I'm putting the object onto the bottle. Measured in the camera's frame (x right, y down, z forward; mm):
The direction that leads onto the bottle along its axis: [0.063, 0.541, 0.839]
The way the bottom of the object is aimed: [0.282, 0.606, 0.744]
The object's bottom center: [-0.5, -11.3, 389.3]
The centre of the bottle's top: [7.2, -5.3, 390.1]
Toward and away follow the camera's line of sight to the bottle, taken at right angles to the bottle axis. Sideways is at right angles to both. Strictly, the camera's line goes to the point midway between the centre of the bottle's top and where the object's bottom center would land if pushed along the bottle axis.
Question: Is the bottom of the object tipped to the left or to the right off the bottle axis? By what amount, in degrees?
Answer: right, 12.3 degrees
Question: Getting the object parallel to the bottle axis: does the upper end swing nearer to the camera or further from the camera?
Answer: nearer
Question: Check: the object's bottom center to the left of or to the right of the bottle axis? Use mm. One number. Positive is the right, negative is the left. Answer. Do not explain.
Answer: -7.0
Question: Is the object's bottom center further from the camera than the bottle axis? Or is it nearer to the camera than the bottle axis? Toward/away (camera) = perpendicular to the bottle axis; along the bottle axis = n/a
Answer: further
